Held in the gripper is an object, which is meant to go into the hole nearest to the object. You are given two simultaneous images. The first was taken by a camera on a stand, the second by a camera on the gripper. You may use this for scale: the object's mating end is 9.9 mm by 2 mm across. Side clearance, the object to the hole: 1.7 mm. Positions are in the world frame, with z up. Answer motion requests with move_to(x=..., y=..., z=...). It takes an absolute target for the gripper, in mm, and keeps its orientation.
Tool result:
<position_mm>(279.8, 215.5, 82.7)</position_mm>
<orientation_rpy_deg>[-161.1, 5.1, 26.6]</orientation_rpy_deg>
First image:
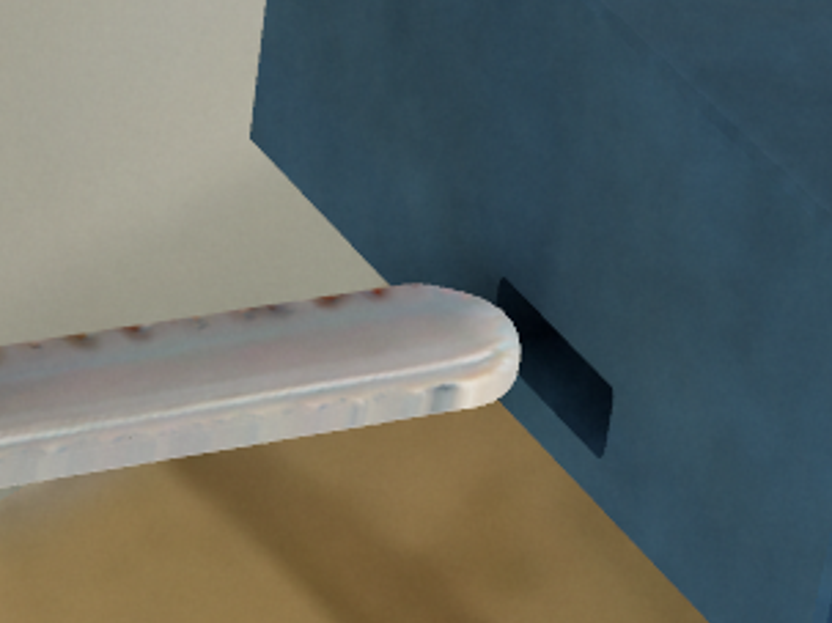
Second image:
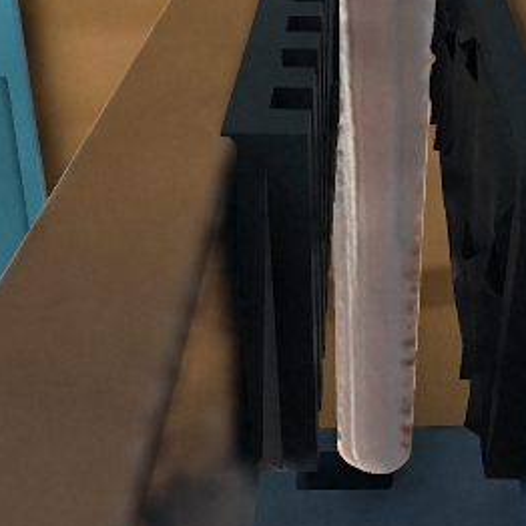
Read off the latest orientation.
[-161.1, 5.1, 26.6]
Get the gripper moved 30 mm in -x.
move_to(x=249.8, y=215.5, z=82.7)
